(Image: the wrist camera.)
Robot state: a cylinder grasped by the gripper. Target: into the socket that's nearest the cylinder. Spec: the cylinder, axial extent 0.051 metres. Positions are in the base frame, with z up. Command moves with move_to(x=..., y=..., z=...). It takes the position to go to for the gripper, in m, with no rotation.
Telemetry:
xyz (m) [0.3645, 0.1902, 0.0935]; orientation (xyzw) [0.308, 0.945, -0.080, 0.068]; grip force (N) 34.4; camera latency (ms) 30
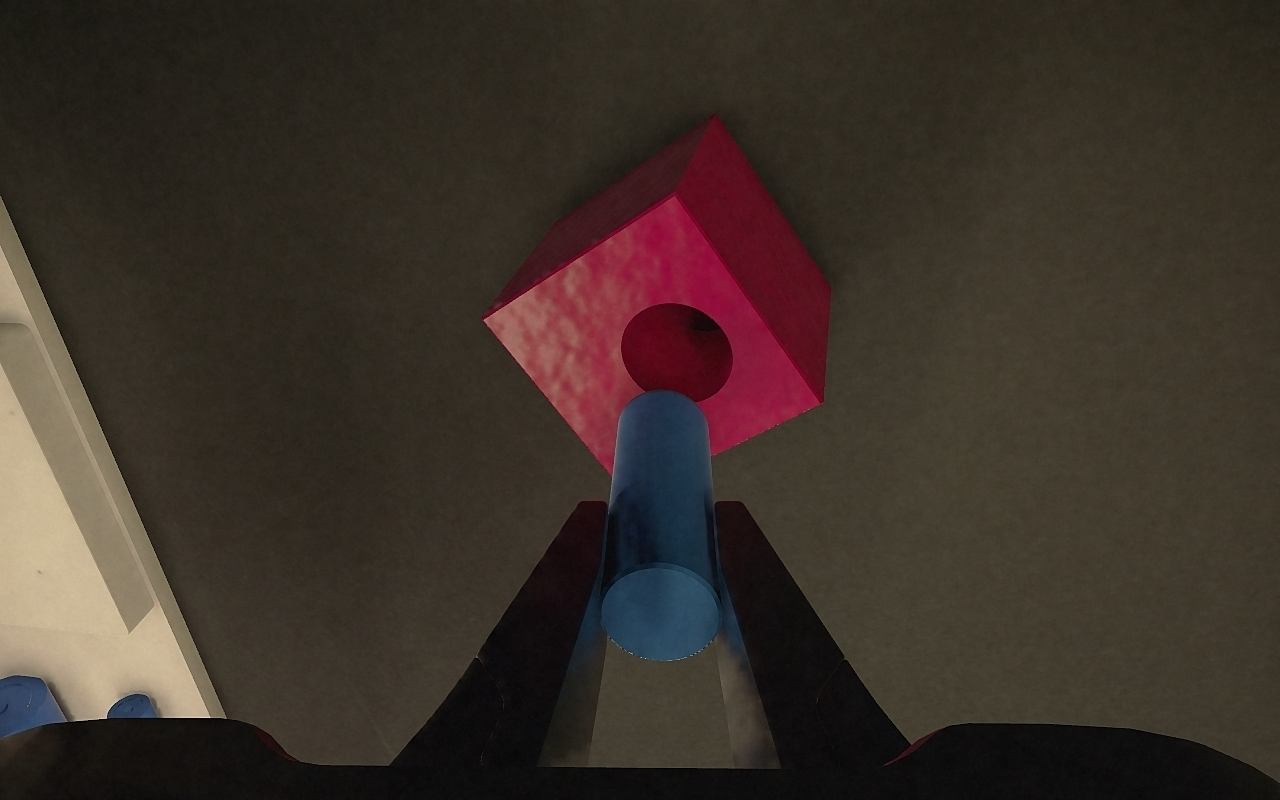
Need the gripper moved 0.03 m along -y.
move_to(x=0.3645, y=0.1602, z=0.0935)

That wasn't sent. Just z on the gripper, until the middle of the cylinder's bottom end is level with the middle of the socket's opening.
move_to(x=0.3645, y=0.1902, z=0.0823)
